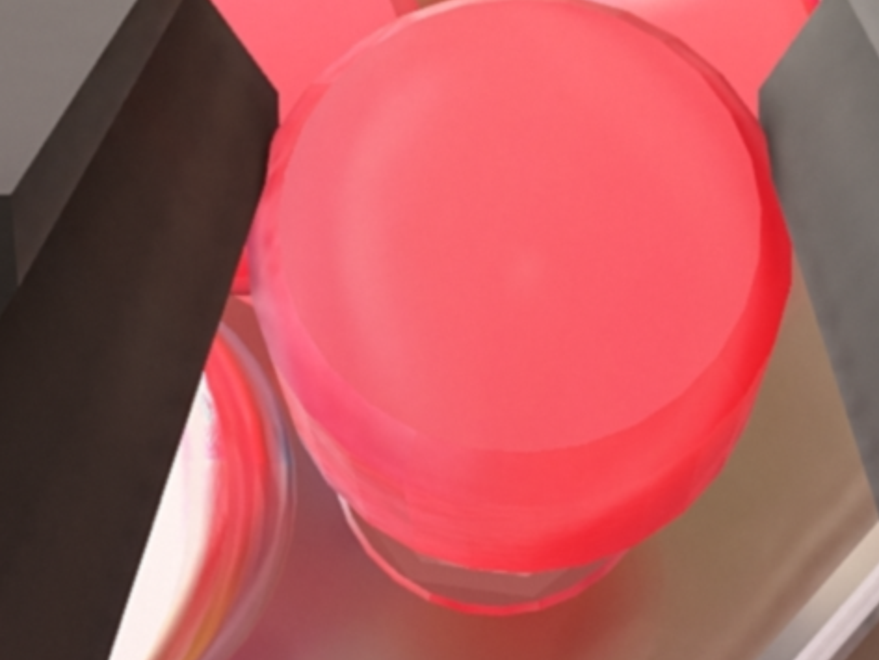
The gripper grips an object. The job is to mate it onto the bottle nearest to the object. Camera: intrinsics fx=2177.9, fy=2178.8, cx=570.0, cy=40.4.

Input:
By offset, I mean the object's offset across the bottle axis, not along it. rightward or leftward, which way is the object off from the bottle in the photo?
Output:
rightward
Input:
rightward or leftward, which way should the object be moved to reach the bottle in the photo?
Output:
leftward
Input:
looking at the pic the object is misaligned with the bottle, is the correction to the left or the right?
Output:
to the left
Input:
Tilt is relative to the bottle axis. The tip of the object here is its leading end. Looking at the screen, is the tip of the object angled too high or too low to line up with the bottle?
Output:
Too low
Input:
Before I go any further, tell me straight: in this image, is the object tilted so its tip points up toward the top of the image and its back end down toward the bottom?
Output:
No
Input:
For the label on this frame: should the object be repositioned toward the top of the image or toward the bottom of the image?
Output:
Bottom
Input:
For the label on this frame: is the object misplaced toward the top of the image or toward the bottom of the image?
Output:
Top
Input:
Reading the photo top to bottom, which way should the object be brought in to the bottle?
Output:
Toward the bottom
